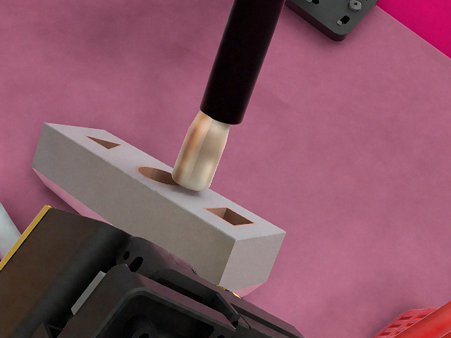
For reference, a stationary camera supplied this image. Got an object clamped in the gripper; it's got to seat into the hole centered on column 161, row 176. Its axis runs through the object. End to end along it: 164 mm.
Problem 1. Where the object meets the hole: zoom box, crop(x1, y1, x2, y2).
crop(70, 50, 290, 270)
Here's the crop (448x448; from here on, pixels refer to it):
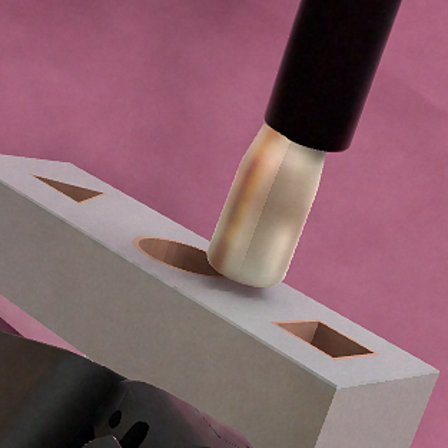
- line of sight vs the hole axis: 75°
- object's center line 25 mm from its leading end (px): [270, 190]
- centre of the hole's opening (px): [186, 256]
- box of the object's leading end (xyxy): [205, 247, 283, 290]
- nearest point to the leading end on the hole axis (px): [191, 241]
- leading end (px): [244, 268]
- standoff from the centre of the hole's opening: 4.9 mm
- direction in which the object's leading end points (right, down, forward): [-0.32, 0.86, 0.41]
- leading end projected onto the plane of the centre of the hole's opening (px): [239, 284]
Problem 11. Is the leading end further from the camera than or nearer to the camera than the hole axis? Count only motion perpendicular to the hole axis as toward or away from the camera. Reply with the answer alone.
nearer
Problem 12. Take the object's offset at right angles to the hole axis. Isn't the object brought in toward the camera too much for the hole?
Yes
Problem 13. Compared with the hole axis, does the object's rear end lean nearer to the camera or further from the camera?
nearer
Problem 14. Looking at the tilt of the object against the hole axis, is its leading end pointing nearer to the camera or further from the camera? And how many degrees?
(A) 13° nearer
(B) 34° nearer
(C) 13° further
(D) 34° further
C
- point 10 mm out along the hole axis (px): [196, 225]
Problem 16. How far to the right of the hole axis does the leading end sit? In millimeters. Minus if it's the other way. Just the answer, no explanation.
17.0
